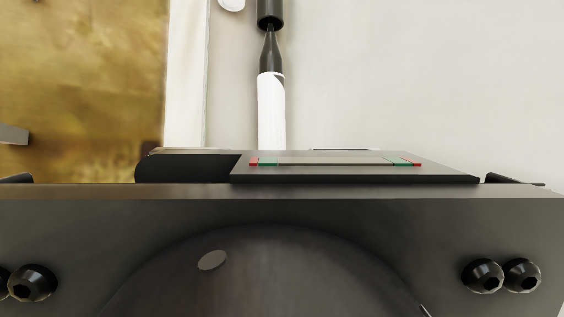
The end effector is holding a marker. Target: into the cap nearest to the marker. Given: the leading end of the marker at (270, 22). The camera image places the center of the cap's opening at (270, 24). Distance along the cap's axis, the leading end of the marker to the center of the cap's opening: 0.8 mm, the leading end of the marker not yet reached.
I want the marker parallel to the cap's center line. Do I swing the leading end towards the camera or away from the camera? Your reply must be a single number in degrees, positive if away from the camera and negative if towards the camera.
-1
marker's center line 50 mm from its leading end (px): (271, 101)
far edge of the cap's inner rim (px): (270, 31)
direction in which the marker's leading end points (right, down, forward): [-0.01, -1.00, 0.01]
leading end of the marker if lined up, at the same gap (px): (270, 25)
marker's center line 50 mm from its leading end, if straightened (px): (271, 102)
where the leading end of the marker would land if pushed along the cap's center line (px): (270, 21)
